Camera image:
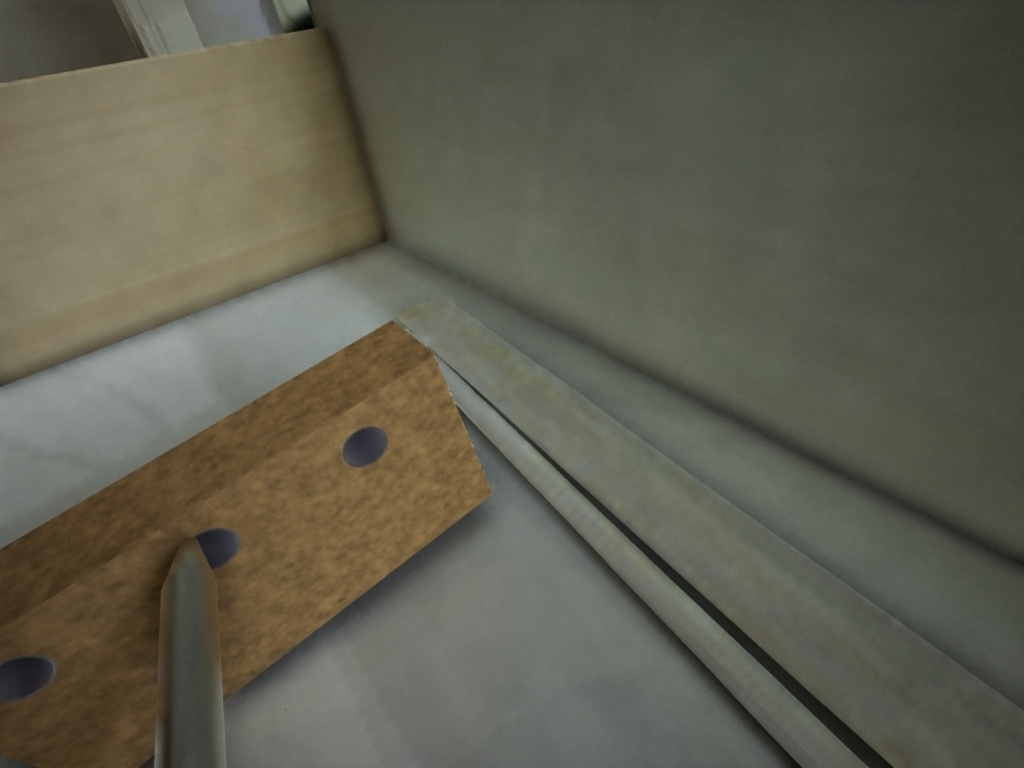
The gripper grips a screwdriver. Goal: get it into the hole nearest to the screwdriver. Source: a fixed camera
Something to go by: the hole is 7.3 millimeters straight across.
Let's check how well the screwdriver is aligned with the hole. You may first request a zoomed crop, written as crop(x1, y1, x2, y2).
crop(40, 430, 360, 750)
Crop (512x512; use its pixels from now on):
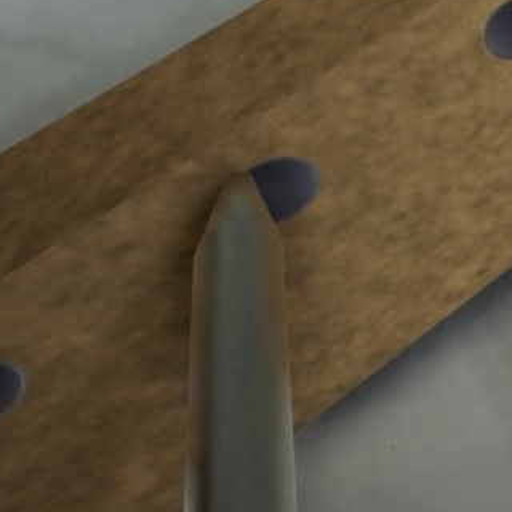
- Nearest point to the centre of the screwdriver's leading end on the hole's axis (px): [276, 200]
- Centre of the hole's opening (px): [274, 192]
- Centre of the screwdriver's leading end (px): [238, 179]
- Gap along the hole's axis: 1.2 mm
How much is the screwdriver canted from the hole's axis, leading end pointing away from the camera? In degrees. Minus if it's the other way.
-7
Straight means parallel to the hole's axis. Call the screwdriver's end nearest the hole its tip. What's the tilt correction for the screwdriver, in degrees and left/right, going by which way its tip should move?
9° left
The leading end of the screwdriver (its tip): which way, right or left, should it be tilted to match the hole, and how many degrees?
Left, 9°
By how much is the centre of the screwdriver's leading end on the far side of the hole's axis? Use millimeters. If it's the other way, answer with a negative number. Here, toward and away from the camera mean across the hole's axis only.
-4.0
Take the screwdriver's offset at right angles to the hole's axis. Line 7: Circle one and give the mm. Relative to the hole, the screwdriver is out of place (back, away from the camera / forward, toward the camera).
Forward, toward the camera, 4.0 mm
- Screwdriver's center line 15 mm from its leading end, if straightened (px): [270, 299]
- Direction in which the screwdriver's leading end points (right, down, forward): [-0.44, -0.55, 0.71]
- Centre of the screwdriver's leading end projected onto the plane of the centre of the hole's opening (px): [236, 170]
